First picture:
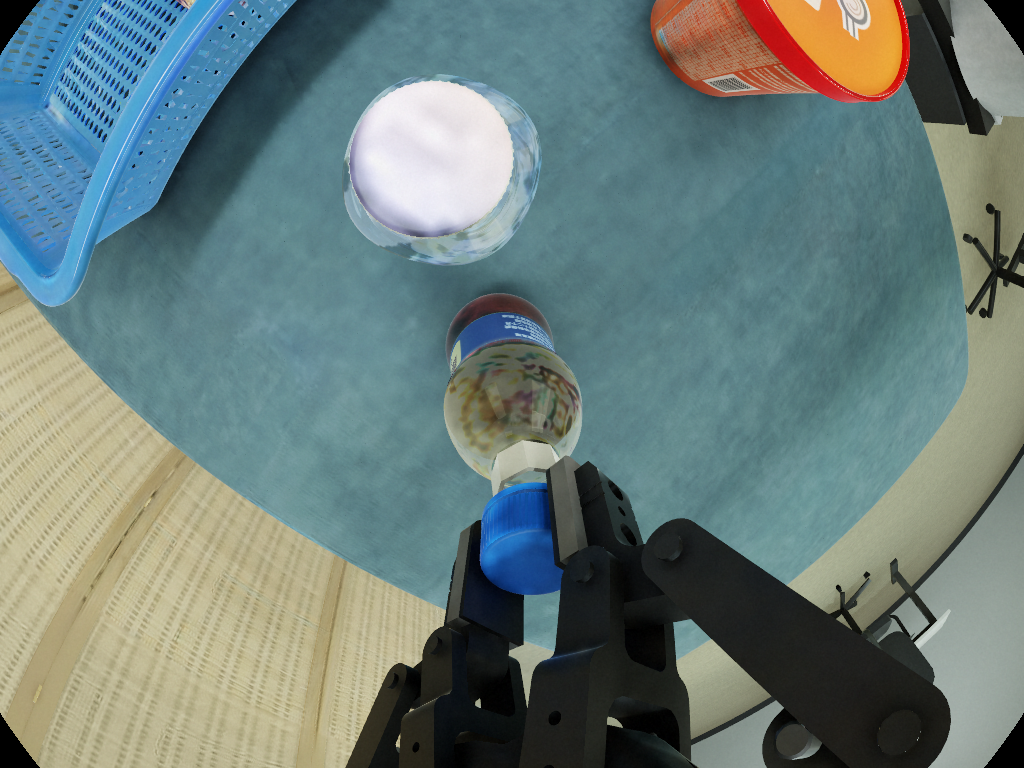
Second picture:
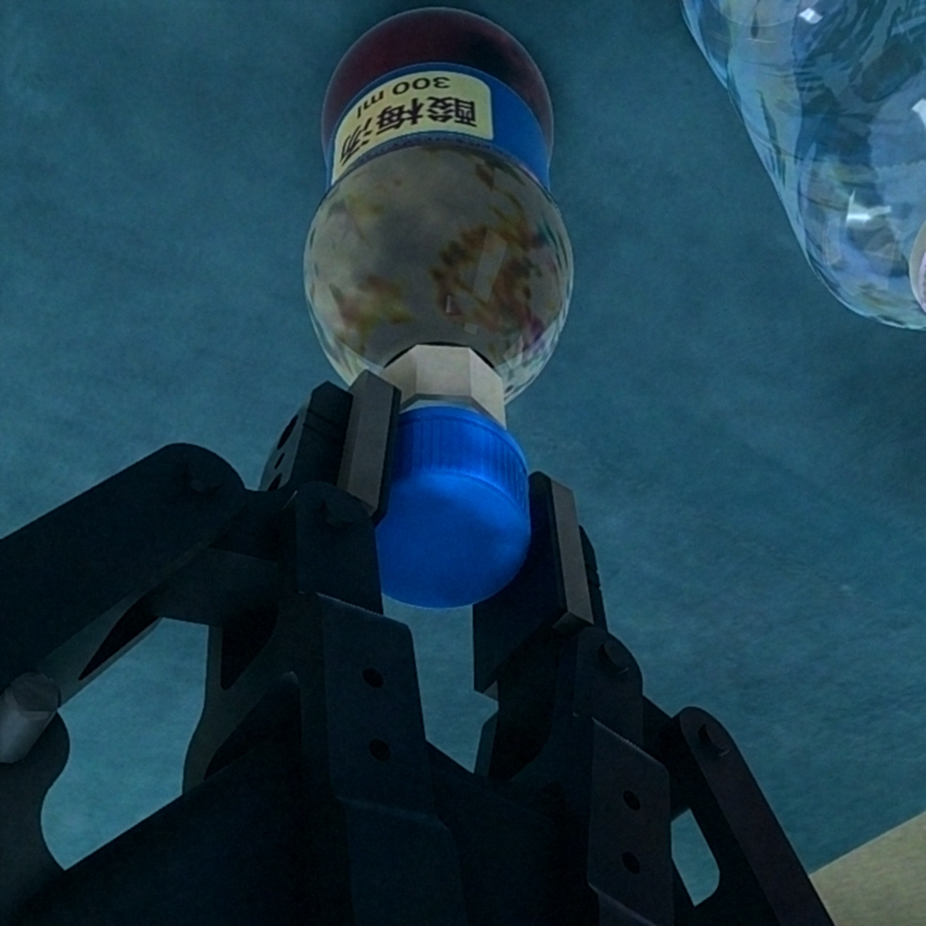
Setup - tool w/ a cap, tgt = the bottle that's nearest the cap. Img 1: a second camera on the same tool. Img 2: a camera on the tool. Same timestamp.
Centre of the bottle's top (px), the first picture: [532, 497]
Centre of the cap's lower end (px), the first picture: [533, 520]
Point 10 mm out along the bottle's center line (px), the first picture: [537, 518]
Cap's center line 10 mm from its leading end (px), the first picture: [534, 545]
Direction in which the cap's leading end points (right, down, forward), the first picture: [0.01, -0.43, 0.90]
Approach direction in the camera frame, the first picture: [-0.11, -0.44, 0.89]
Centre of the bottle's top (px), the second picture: [439, 445]
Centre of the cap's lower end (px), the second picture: [439, 479]
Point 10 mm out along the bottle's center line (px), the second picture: [439, 482]
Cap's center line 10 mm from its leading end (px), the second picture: [439, 514]
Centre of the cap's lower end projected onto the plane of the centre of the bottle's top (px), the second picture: [439, 438]
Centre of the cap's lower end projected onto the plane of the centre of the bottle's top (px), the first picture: [528, 497]
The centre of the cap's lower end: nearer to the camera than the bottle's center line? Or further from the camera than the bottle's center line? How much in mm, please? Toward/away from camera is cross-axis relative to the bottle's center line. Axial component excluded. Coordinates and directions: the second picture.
1.6 mm nearer
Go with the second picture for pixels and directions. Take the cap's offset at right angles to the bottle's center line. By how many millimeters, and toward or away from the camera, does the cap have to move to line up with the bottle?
1.6 mm away from the camera.
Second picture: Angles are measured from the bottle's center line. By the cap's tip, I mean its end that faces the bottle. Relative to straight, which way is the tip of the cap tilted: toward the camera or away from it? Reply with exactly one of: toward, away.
away
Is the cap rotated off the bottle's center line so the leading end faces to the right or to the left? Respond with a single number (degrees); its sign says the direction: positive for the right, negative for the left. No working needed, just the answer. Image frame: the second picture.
1
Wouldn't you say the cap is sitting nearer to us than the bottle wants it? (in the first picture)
Yes
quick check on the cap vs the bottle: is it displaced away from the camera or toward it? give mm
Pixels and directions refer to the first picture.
toward the camera, 0.6 mm
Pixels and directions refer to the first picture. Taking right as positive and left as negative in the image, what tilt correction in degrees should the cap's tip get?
-6°
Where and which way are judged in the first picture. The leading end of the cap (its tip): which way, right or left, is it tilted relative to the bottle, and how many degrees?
Right, 6°
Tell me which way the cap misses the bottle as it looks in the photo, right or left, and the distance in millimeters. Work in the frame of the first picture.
Left, 1.5 millimeters
